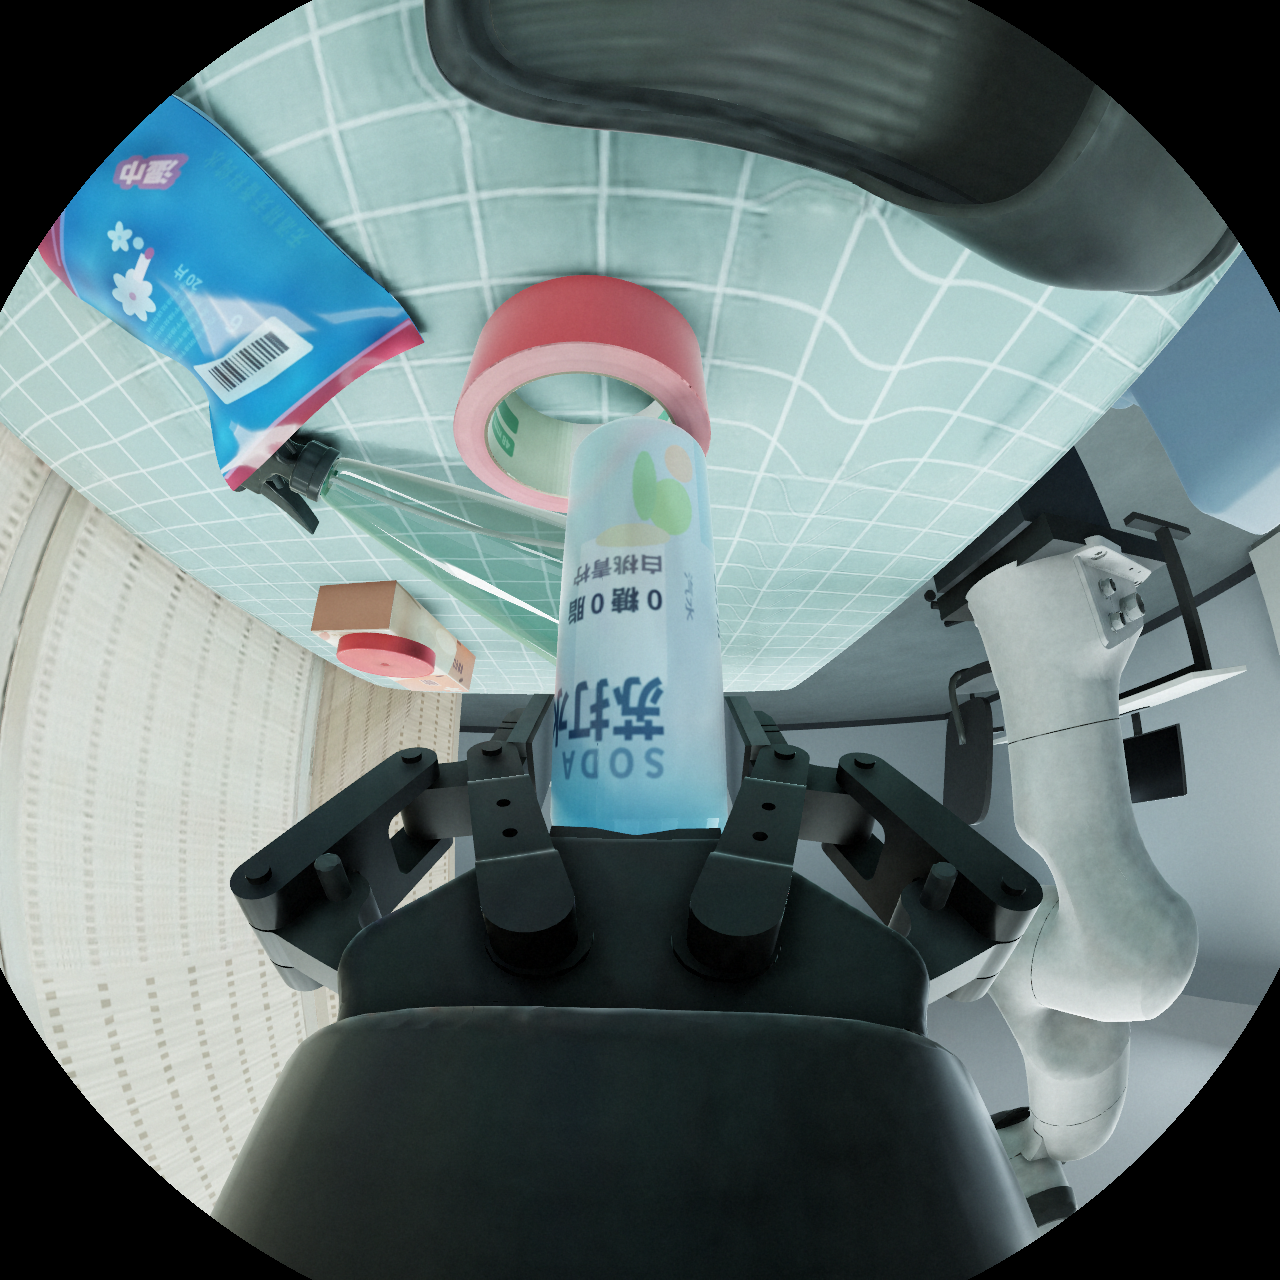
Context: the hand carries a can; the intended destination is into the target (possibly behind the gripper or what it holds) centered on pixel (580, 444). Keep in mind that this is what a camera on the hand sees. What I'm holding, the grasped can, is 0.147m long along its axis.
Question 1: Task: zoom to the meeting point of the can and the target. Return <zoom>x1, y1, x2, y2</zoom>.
<zoom>310, 80, 1060, 830</zoom>
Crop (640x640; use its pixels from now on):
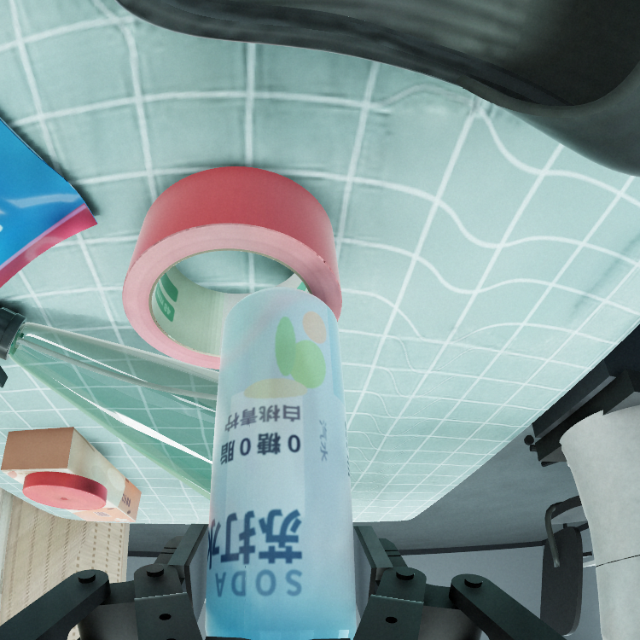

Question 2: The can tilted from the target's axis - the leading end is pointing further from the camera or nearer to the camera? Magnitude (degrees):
Further, 1 deg

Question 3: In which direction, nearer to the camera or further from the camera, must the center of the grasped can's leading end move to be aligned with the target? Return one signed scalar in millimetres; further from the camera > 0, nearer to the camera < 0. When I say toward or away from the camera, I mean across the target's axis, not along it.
-1.7

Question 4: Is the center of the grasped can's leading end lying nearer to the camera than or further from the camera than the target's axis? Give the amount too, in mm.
Further, 1.7 mm

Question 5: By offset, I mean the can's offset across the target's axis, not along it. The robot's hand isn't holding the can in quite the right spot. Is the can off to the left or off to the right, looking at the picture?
It's off to the right.

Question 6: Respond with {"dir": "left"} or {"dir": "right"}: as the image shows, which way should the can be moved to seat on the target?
{"dir": "left"}

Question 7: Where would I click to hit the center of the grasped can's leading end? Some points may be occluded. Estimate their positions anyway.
[280, 318]

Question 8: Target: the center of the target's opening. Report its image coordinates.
[231, 311]

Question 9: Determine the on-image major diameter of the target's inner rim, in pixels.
160 px

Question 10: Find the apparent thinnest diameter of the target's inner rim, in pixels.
105 px

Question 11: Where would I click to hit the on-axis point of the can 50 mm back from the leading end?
[280, 412]

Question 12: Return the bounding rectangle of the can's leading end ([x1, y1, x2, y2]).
[233, 284, 328, 347]

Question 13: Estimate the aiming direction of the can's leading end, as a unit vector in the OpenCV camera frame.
[0.00, -0.94, 0.35]

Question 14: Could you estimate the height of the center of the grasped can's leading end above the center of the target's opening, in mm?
2.5 mm

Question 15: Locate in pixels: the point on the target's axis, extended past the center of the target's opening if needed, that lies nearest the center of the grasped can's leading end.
[230, 315]

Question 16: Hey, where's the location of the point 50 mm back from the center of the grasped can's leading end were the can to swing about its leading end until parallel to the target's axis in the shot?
[281, 413]

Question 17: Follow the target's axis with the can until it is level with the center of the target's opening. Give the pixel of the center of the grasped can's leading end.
[280, 314]
